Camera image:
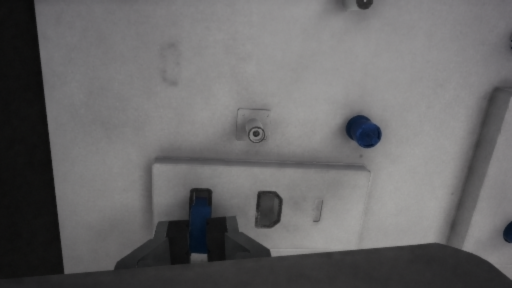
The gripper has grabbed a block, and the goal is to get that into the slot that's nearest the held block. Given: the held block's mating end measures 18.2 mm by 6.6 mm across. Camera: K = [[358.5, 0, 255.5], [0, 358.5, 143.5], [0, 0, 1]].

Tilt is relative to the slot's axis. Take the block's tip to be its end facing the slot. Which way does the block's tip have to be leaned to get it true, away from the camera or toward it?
Away
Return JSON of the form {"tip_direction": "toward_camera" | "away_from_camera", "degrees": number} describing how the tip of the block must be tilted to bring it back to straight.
{"tip_direction": "away_from_camera", "degrees": 5}
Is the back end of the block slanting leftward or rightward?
It slants rightward.
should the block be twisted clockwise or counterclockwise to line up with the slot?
counterclockwise
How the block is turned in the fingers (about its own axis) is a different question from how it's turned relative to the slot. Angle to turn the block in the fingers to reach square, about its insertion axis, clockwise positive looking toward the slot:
-9°
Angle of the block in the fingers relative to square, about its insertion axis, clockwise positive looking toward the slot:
+9°
